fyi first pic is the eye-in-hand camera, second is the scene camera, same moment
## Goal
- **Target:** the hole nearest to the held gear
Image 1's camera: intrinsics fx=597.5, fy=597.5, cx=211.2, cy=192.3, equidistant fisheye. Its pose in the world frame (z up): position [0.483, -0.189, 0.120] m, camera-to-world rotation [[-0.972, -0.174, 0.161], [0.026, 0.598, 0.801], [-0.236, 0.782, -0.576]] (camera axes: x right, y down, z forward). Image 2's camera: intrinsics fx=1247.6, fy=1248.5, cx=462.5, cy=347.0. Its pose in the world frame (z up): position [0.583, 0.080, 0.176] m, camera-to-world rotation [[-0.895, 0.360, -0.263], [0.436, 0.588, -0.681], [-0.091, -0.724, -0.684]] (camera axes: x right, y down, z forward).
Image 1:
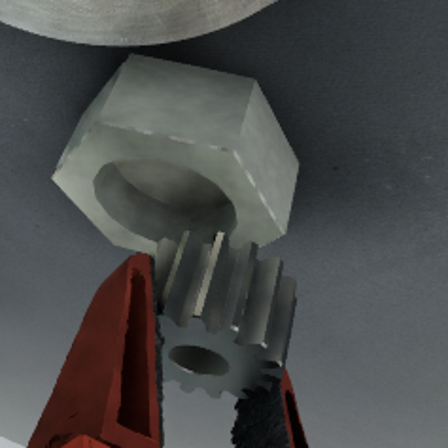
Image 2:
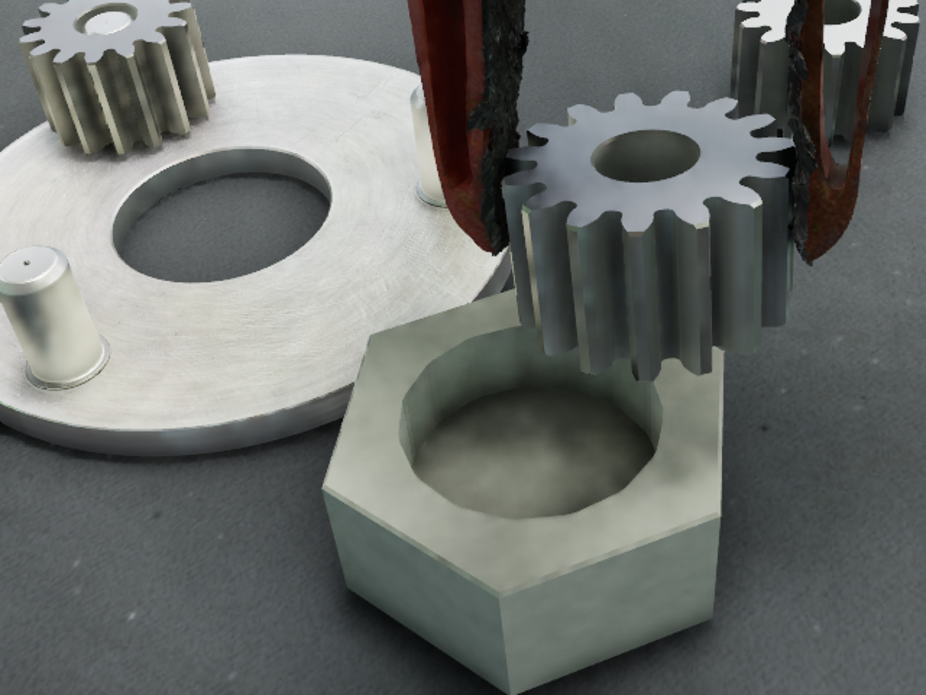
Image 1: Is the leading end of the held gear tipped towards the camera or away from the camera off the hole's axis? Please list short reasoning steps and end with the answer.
If it were straight, the held gear would be seen about 63° from end-on
It's seen about 55° from end-on
Its back end leans 63 - 55 = 8° towards the camera, so its leading end points away from the camera
=> Away
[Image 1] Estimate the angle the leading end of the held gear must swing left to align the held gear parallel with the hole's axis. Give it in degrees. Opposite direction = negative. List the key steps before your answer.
Leading end at (220,281)
20 mm back along its center line: (203,343)
If it were straight, that would be at (203,347)
The difference has a component of 1.2 px left
At about 3.91 px/mm, that's 1.2 / 3.91 = 0.3 mm
Its back end leans asin(0.3 / 20) = 1° that way, so its leading end points right
=> 1
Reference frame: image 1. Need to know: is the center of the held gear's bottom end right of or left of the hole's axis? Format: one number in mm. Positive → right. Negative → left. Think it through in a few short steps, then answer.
Leading end at (220,281), hole at (163,206)
Gap along the axis ≈ 18.3 mm
Pushed straight in, it lands at (235,226)
Its miss has a component of 74.4 px right
Scale that way ≈ 3.47 px/mm
Offset = 74.4 / 3.47 = 21.4 mm
=> 21.4
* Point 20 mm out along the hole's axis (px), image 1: (143,264)
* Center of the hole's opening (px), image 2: (529,415)
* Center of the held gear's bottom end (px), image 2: (653,298)
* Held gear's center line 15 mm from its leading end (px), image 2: (648,216)
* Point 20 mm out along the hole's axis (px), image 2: (522,325)
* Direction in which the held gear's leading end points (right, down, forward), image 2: [0.13, 0.80, 0.59]
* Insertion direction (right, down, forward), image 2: [0.09, 0.72, 0.68]
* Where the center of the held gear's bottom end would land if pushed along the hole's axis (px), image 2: (651,381)
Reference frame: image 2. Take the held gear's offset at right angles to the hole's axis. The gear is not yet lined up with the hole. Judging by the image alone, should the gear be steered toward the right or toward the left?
Toward the left
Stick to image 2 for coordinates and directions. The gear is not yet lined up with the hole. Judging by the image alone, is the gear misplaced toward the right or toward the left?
Toward the right
